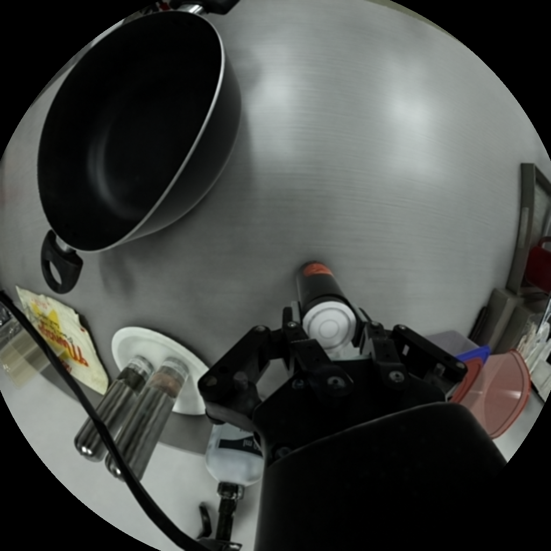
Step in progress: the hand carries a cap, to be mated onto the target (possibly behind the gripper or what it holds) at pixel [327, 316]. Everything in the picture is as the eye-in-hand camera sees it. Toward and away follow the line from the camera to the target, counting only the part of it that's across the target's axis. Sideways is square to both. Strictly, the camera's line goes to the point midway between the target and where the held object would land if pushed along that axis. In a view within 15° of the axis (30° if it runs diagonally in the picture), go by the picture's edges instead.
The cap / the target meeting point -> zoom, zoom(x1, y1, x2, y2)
zoom(270, 260, 370, 360)
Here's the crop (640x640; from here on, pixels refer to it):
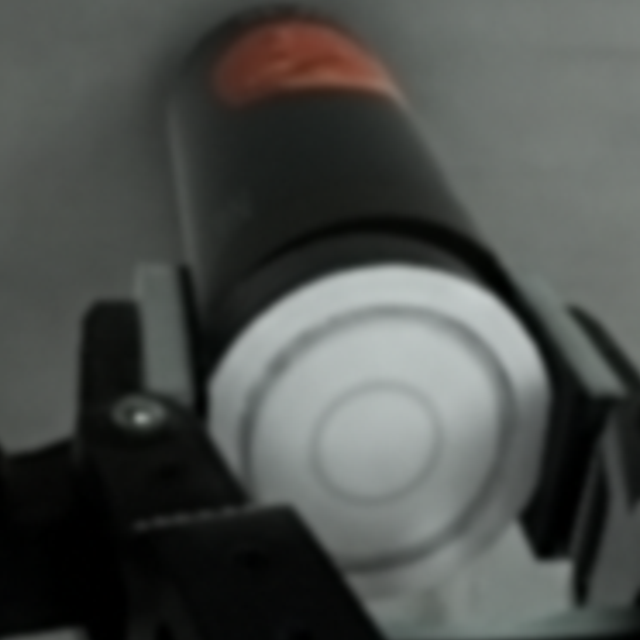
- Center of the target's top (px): x=369, y=364
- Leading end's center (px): x=354, y=399
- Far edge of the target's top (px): x=407, y=485
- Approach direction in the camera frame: [0.04, -0.35, 0.94]
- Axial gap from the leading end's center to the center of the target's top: 6.6 mm
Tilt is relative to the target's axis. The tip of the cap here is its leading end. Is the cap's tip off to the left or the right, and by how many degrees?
The left, 4°
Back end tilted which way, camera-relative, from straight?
Toward the camera.
